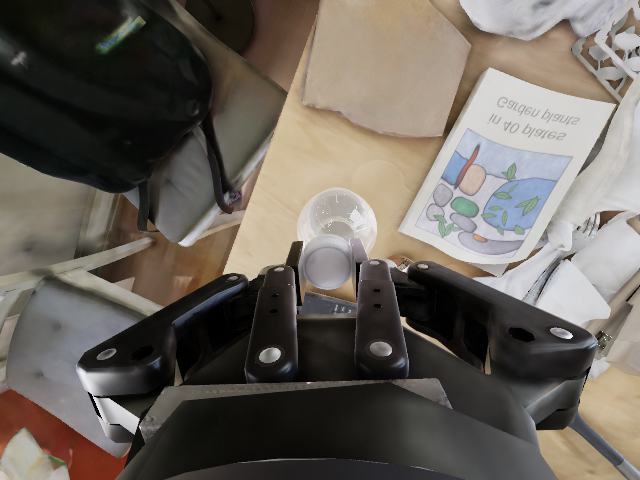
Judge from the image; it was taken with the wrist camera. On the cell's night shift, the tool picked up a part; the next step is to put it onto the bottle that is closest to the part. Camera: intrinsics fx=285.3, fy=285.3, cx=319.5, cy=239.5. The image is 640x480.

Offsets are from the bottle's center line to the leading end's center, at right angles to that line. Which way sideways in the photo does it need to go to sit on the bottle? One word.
right
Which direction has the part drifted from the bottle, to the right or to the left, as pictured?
It has drifted to the left.
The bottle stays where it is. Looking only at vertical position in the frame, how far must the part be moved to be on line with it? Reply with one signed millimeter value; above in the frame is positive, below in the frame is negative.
+6 mm
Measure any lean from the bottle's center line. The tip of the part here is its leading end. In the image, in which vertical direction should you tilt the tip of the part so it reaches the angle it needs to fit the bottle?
Down
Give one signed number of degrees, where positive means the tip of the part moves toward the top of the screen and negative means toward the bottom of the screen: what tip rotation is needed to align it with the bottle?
-10
